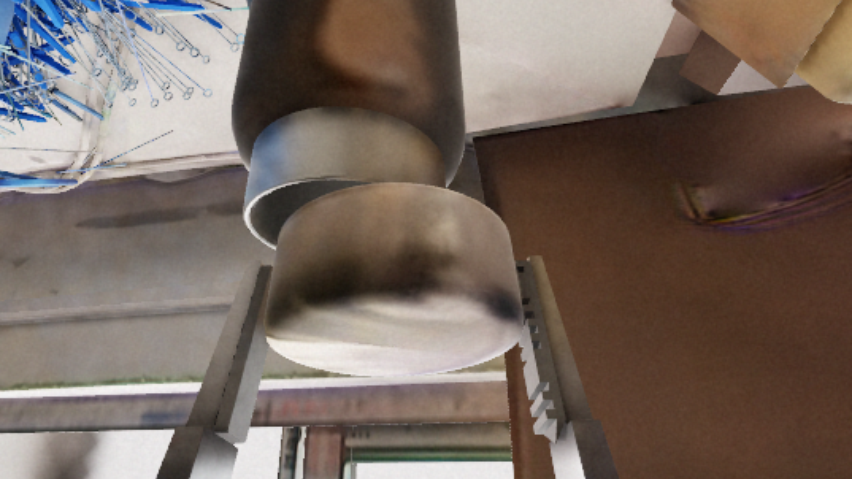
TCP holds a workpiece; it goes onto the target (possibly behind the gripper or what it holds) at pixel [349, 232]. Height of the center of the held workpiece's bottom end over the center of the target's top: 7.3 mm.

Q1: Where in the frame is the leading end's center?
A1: (396, 258)

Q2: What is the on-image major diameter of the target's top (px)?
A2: 205 px

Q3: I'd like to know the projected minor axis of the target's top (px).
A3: 90 px

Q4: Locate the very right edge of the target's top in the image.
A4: (447, 235)

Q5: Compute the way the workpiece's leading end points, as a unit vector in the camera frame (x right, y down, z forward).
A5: [-0.04, -0.86, 0.51]

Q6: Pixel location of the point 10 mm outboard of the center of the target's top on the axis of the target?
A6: (347, 263)

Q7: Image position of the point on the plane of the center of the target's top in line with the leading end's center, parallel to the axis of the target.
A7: (396, 236)

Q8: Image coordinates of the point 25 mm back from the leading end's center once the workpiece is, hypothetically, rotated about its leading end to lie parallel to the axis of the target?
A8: (396, 341)

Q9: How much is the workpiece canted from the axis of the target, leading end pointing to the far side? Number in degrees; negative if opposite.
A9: 8

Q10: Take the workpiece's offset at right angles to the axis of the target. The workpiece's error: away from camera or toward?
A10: Away from the camera.

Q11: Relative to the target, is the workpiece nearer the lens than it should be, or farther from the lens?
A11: Farther
